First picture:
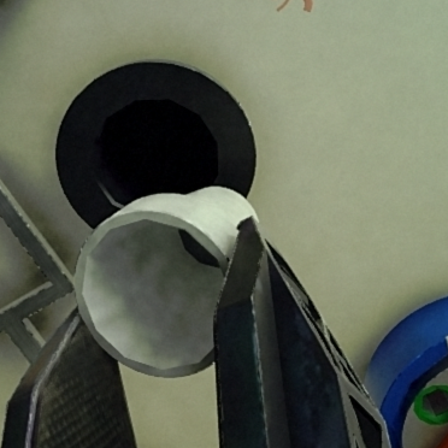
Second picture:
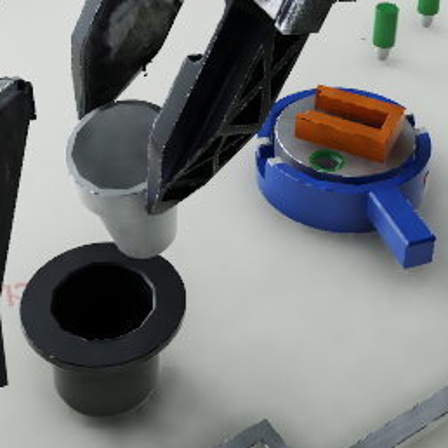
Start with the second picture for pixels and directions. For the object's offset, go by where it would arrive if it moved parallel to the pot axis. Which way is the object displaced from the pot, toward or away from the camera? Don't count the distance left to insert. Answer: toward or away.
away

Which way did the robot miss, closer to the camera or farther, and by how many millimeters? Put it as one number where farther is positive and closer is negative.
+14 mm

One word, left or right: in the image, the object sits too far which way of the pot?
right

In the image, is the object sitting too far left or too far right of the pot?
Right

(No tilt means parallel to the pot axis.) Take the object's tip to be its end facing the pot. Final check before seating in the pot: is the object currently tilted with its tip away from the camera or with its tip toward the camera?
It is tilted with its tip 16° away from the camera.

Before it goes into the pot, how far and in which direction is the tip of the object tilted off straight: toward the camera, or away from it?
16° away from the camera

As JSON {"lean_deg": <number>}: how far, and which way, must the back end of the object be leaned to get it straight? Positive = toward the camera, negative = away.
{"lean_deg": -16}

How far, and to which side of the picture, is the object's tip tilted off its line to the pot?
8° to the right

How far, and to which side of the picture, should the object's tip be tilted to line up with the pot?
8° to the left

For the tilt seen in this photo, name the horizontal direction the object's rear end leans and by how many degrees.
Left, 8°
